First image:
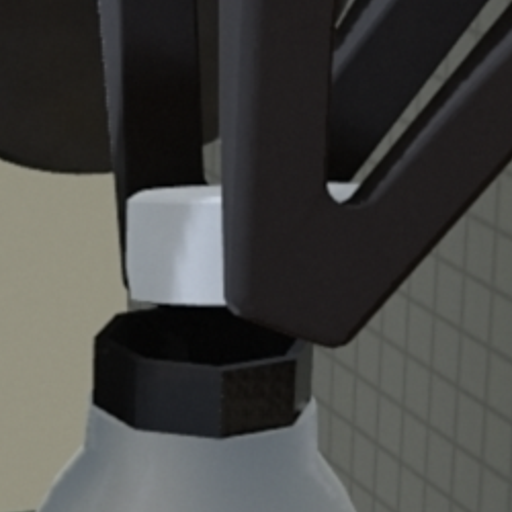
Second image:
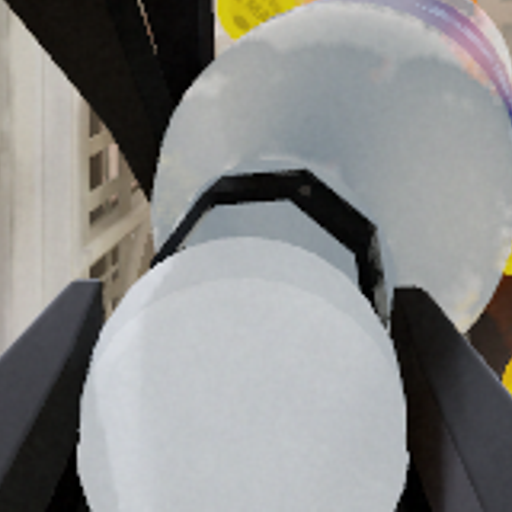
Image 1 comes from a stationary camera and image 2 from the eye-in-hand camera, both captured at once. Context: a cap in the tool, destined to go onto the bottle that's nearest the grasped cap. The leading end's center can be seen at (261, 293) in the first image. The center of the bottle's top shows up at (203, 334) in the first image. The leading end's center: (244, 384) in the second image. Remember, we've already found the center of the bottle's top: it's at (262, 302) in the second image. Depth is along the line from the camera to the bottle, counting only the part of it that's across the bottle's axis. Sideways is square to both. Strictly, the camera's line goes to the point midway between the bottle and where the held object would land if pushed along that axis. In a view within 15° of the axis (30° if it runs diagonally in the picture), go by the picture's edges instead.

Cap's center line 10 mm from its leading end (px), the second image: (242, 437)
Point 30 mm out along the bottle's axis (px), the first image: (208, 72)
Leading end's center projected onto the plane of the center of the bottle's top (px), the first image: (260, 330)
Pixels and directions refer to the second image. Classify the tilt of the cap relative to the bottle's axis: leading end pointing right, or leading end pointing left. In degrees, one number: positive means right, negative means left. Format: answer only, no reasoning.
-12
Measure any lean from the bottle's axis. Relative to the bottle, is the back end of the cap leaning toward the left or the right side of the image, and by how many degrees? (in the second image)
Toward the right side, 12 degrees
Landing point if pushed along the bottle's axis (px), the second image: (254, 366)
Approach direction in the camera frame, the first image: [-0.03, 0.94, 0.33]
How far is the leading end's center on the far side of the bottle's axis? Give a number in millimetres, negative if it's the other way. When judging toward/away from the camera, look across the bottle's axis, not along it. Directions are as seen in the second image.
6.2
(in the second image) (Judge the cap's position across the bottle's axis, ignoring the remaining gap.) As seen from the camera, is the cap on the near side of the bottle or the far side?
far
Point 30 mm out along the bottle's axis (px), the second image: (176, 440)
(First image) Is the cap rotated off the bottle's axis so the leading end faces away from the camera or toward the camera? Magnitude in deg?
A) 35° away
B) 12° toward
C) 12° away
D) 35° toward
B
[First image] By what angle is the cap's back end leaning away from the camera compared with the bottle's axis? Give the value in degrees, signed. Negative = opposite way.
12
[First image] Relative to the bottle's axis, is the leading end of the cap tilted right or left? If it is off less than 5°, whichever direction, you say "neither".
neither
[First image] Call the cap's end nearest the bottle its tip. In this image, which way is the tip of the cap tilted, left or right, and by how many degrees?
Right, 3 degrees
